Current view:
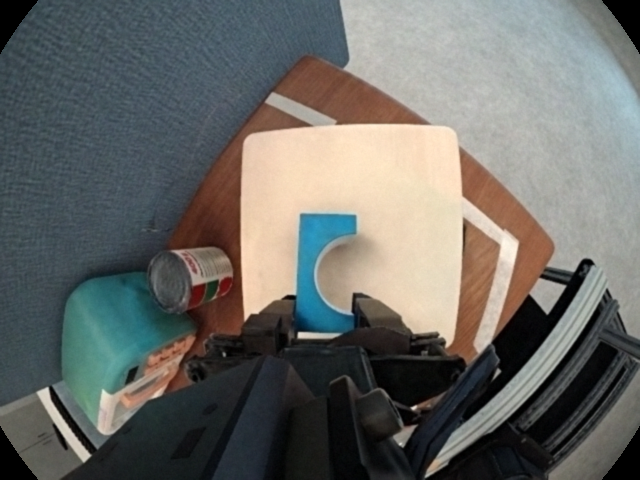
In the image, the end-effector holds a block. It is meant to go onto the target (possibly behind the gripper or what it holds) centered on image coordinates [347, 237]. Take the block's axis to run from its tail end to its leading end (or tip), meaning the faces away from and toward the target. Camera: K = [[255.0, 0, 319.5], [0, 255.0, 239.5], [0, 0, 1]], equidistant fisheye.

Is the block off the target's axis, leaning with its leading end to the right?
No

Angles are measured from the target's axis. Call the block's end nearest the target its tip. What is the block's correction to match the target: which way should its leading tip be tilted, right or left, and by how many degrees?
Right, 8.5 degrees

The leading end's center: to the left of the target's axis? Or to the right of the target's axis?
Left

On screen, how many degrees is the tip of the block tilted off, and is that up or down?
12.5°, down

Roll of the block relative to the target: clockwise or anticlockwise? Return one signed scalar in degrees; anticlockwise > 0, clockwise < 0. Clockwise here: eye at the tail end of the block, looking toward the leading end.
-0.2

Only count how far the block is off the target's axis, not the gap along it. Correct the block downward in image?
No

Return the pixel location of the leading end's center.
(327, 275)

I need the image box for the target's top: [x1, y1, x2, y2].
[243, 126, 456, 349]

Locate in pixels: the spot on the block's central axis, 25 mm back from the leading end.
(326, 272)

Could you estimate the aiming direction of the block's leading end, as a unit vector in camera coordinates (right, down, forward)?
[0.03, 0.19, 0.98]

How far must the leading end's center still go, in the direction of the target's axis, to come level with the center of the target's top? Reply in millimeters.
Hard to tell from nearly end-on: about 2 to 19 mm. A side view would settle it.
